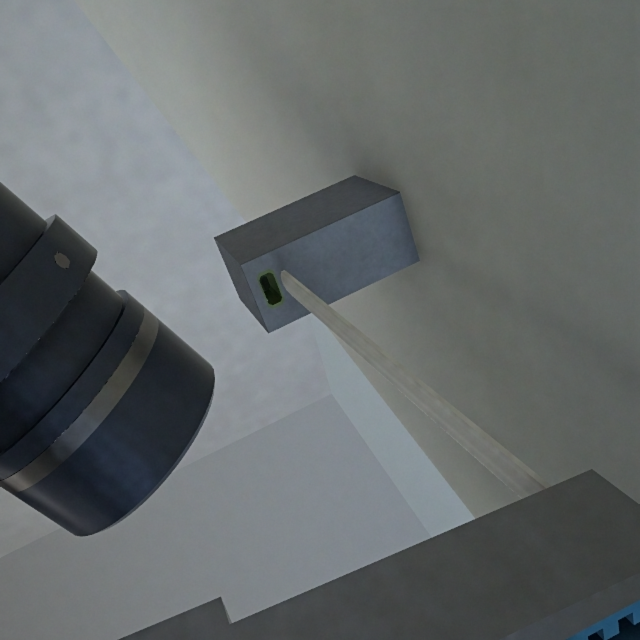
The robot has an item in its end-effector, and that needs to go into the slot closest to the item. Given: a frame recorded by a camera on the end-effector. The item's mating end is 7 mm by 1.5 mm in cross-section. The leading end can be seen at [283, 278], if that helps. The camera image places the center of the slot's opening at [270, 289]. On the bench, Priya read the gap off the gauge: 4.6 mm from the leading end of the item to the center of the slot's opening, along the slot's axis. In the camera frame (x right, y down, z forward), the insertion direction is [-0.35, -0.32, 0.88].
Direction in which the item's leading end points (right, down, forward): [-0.36, -0.32, 0.88]
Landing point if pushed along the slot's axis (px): [279, 274]
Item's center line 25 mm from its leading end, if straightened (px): [312, 304]
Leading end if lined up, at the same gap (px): [275, 293]
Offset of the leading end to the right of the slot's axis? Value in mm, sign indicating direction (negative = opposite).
+3
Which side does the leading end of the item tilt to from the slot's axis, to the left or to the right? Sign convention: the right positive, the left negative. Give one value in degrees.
-0.8
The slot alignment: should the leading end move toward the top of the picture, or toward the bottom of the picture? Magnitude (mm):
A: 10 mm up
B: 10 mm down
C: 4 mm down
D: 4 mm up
C
